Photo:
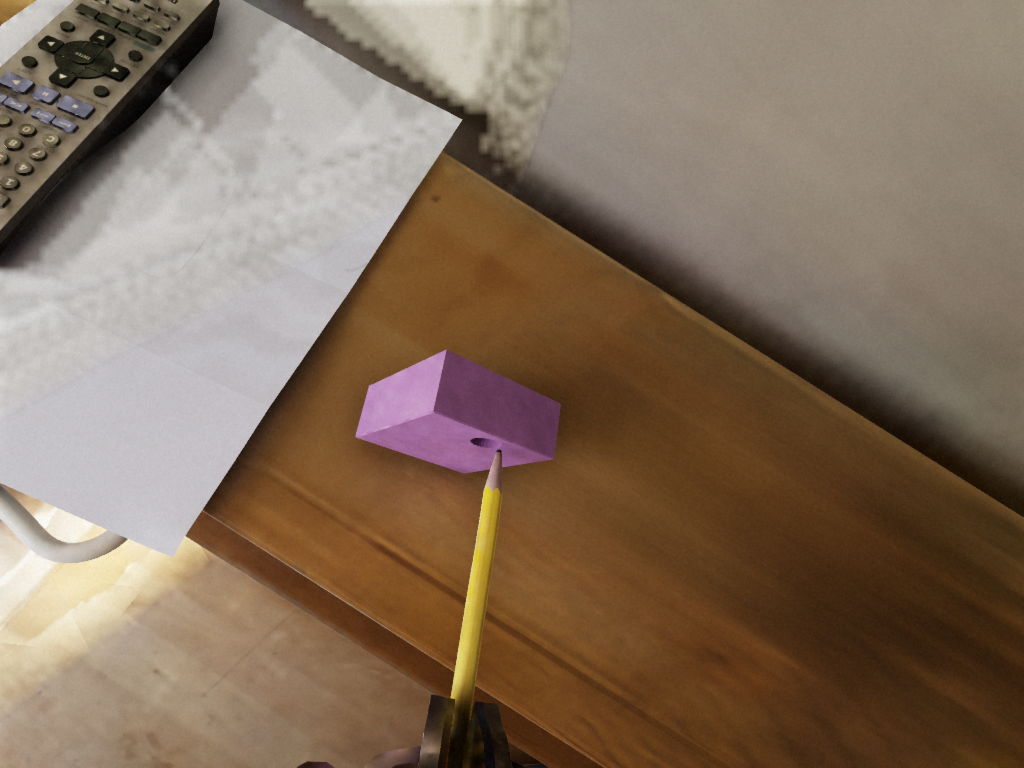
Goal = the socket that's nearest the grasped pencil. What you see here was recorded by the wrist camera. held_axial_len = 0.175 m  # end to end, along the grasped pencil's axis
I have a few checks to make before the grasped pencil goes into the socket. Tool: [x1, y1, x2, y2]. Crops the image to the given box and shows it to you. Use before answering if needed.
[460, 410, 570, 520]
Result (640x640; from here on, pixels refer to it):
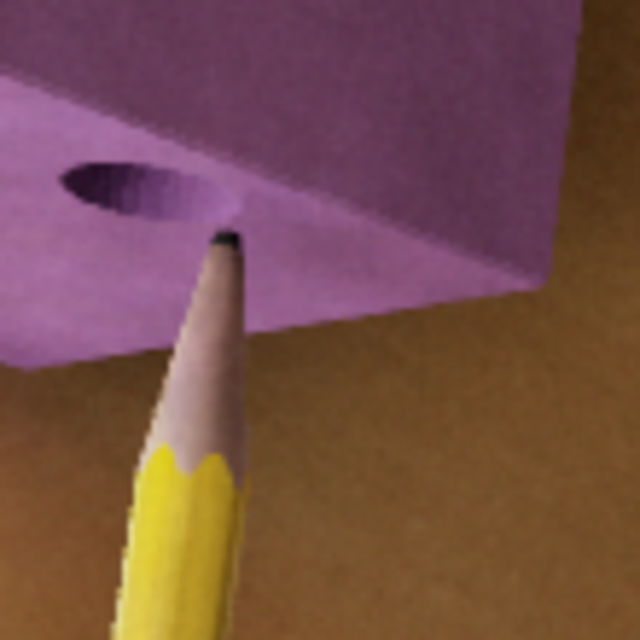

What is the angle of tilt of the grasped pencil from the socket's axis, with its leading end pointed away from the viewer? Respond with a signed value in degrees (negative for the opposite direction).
4
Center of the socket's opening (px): [152, 193]
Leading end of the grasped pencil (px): [229, 229]
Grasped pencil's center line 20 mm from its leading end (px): [181, 530]
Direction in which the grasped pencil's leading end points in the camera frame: [0.14, -0.88, 0.45]
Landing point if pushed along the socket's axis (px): [232, 208]
